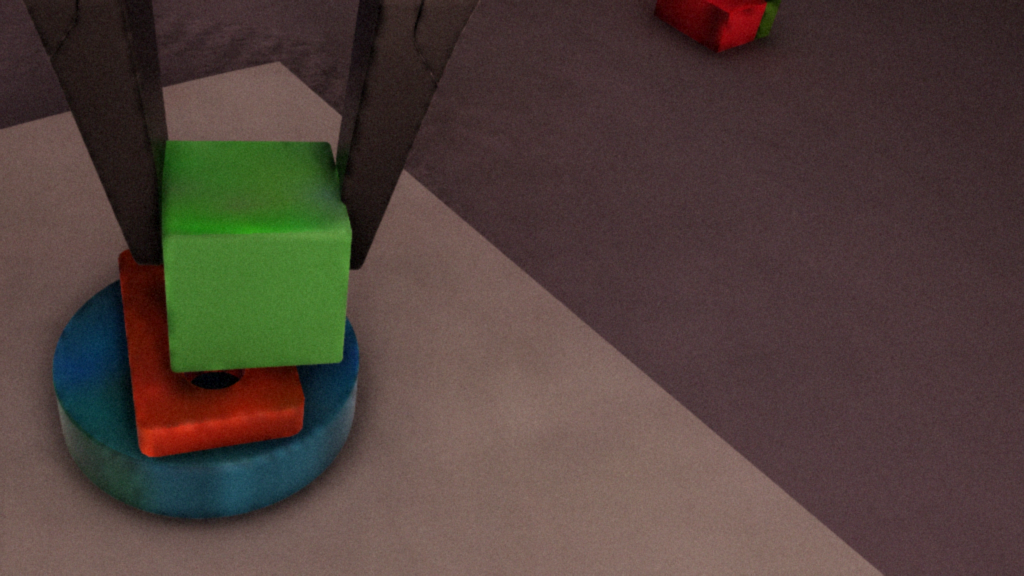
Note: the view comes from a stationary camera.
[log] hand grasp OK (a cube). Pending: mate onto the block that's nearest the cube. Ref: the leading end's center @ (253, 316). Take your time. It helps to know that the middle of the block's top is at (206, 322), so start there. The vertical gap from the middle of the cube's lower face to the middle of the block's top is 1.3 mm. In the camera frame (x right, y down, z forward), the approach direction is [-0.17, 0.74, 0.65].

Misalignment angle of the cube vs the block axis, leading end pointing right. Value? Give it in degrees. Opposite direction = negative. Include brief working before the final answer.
Leading end at (253, 316)
20 mm back along its center line: (254, 220)
If it were straight, that would be at (253, 226)
The difference has a component of 1.2 px right
At about 6.47 px/mm, that's 1.2 / 6.47 = 0.2 mm
Its top leans asin(0.2 / 20) = 1° that way, so its leading end points left
Answer: -1
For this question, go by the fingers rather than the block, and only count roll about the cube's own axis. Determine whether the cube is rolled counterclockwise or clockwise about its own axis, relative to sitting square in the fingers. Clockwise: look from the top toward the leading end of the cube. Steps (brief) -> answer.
Across its leading end, its midline runs from (170, 320) to (332, 313)
Square in the fingers, that would run from (170, 315) to (333, 317)
So it's rolled about 5° counterclockwise
Answer: Counterclockwise
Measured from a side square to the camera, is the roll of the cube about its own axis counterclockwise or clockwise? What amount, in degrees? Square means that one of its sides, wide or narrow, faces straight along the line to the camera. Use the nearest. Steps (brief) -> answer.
Across its leading end, its midline runs from (170, 320) to (332, 313)
Square to the camera, that would run from (170, 316) to (333, 316)
So it's rolled about 4° counterclockwise
Answer: Counterclockwise, 4 degrees
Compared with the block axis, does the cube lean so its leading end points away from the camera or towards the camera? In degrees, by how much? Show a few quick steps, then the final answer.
Leading end at (253, 316)
20 mm back along its center line: (254, 220)
If it were straight, that would be at (253, 226)
The difference has a component of 5.6 px away from the camera
At about 3.93 px/mm, that's 5.6 / 3.93 = 1.4 mm
Its top leans asin(1.4 / 20) = 4° that way, so its leading end points towards the camera
Answer: Towards, 4 degrees
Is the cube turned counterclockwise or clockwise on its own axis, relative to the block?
Clockwise
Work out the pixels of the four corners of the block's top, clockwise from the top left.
(115, 248), (262, 235), (309, 406), (136, 432)
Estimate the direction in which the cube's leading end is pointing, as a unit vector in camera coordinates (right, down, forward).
[-0.16, 0.79, 0.60]
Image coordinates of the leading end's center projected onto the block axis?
(206, 317)
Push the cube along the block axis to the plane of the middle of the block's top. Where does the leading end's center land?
(253, 321)
